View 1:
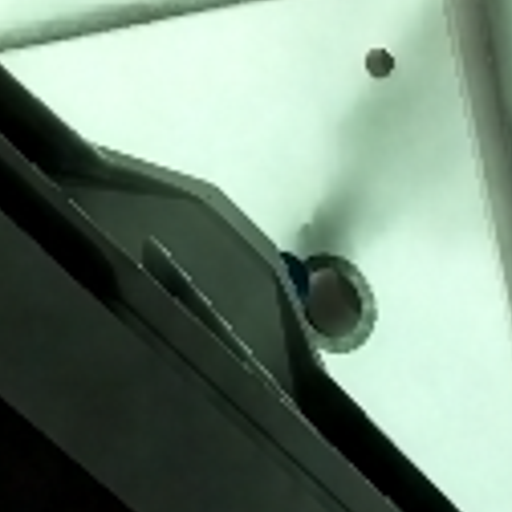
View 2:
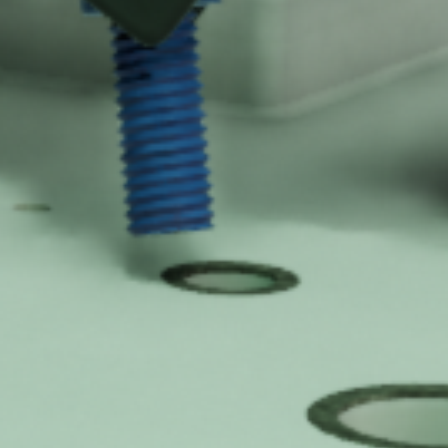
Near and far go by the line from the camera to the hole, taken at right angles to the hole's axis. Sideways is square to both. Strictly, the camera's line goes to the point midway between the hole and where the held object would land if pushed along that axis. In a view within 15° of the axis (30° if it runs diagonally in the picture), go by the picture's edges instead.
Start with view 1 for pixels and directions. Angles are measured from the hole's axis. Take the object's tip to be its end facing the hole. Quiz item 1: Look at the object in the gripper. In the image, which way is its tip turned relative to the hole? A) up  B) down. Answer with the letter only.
B

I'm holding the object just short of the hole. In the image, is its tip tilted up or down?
Down

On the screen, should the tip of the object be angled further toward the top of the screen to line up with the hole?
Yes

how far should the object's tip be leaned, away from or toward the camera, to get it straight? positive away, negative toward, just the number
-12°

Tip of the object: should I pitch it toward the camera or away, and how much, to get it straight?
Toward, 12°

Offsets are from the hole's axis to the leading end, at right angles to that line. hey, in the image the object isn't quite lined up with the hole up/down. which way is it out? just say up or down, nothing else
up

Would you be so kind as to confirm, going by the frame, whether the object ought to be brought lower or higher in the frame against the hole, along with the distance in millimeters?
Lower, 5.1 mm

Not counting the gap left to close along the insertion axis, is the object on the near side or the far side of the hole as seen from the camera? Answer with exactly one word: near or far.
far

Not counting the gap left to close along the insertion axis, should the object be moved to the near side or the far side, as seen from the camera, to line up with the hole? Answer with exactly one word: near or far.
near

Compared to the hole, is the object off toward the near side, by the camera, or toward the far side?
Toward the far side, 2.5 mm.
